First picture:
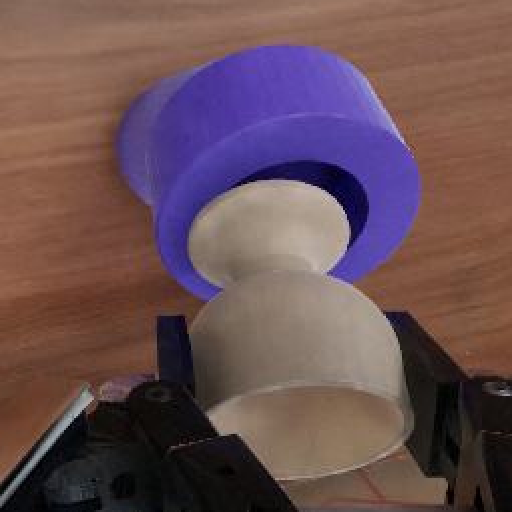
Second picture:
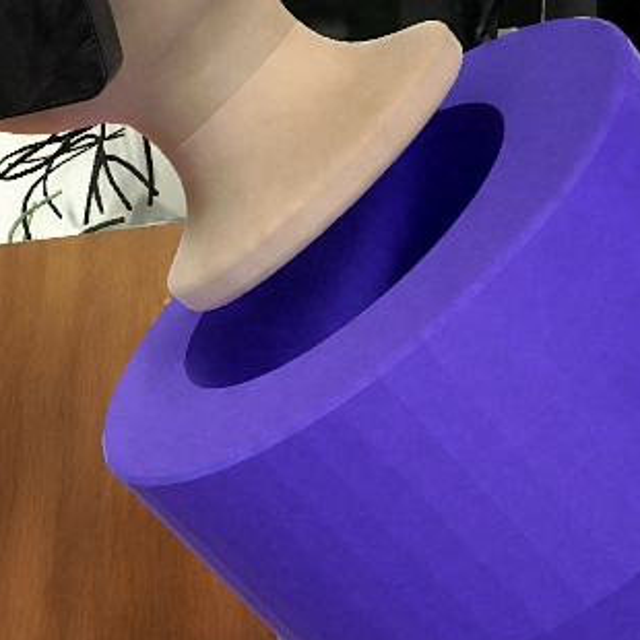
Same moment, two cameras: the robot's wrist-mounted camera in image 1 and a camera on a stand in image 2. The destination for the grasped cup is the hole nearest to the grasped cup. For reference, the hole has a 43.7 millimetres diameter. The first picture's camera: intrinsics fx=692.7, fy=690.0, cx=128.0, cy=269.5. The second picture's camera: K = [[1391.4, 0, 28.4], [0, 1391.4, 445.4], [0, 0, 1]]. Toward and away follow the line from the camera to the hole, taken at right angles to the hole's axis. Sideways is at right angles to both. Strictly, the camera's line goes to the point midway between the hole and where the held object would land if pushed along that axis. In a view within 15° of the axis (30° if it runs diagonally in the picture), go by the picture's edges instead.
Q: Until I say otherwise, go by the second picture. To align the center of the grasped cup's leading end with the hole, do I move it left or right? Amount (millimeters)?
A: 3.4 mm left
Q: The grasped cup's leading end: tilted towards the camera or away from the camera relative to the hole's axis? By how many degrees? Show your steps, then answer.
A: If it were straight, the grasped cup would be seen about 74° from end-on
It's seen about 79° from end-on
Its tail end leans 79 - 74 = 5° away from the camera, so its leading end points towards the camera
Answer: 5° towards
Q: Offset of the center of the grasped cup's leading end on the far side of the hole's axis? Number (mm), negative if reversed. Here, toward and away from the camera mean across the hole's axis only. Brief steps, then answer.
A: The second picture: leading end at (323, 184), hole at (333, 244)
The first picture: leading end at (266, 234), hole at (286, 225)
Let g be the gap along the axis, d the offset away from the second picture's camera, and s the offset to the right in the second picture
s ≈ 3.4 mm
In the second picture it looks 5.9 mm out along the axis: 0.95 g + 0.31 d = 5.9
In the first picture it looks -5.7 mm across the axis (right is positive): -1.0 d + 0.06 s = -5.7
Solving: g = 4.3 mm, d = 5.9 mm
Answer: 5.9
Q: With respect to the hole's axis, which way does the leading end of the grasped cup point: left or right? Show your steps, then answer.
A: Leading end at (323, 184)
20 mm back along its center line: (199, 57)
If it were straight, that would be at (207, 52)
The difference has a component of 9.2 px left
At about 9.43 px/mm, that's 9.2 / 9.43 = 1.0 mm
Its tail end leans asin(1.0 / 20) = 3° that way, so its leading end points right
Answer: Right
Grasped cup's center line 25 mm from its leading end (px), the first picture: (278, 311)
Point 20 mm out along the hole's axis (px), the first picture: (305, 280)
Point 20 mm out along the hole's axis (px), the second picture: (215, 111)
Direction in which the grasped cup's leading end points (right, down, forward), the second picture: [0.72, 0.67, 0.16]
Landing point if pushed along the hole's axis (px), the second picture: (347, 211)
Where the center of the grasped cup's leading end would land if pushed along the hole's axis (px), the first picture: (262, 223)
